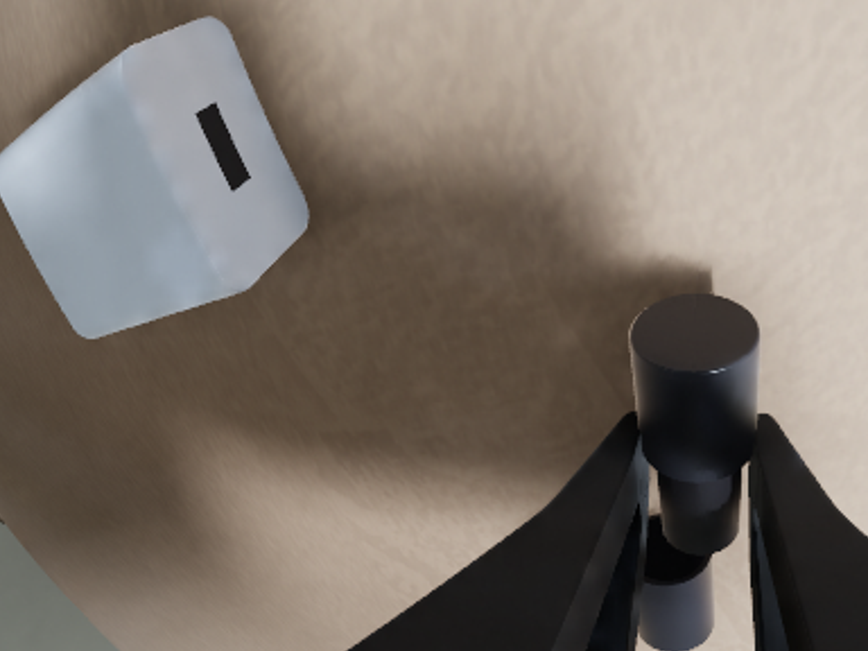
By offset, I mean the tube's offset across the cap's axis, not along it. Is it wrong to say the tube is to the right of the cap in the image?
No
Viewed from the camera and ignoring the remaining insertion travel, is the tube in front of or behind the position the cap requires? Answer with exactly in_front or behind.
in_front
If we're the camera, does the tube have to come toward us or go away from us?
away from us
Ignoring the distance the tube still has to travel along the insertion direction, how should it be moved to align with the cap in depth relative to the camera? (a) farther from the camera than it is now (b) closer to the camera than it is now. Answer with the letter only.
a
